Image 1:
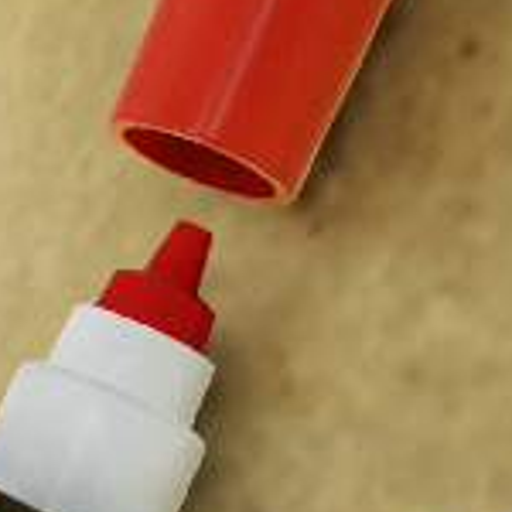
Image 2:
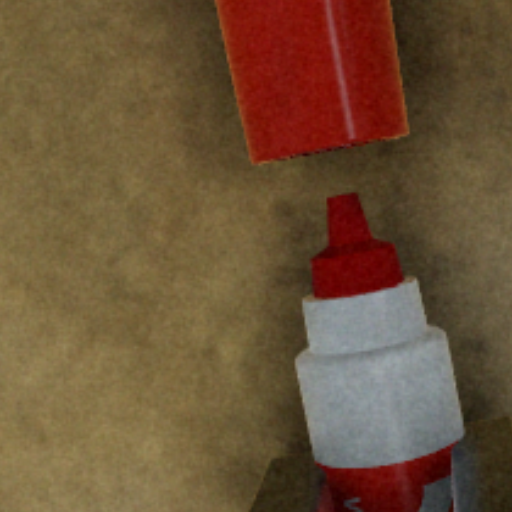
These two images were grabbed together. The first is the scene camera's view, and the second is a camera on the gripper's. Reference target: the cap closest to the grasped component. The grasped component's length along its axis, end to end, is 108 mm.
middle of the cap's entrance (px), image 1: (198, 163)
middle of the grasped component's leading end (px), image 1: (195, 228)
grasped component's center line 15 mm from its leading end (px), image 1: (119, 392)
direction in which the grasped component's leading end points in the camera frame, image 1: [0.43, -0.90, 0.08]
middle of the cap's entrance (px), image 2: (330, 149)
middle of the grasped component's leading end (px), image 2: (341, 194)
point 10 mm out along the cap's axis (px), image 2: (349, 245)
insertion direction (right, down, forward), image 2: [-0.18, -0.98, -0.11]
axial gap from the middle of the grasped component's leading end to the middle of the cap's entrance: 4.8 mm
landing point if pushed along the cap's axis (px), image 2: (333, 149)
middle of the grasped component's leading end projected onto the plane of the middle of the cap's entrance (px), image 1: (218, 175)

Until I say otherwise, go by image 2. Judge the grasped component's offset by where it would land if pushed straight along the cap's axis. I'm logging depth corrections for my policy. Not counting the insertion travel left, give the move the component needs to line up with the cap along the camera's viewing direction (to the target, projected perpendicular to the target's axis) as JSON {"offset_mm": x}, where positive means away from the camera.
{"offset_mm": -2.3}

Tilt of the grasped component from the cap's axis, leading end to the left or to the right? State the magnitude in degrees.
0.7 deg right

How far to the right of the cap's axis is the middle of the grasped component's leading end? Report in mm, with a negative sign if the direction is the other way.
0.3

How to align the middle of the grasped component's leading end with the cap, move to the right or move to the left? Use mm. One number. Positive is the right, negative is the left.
-0.3
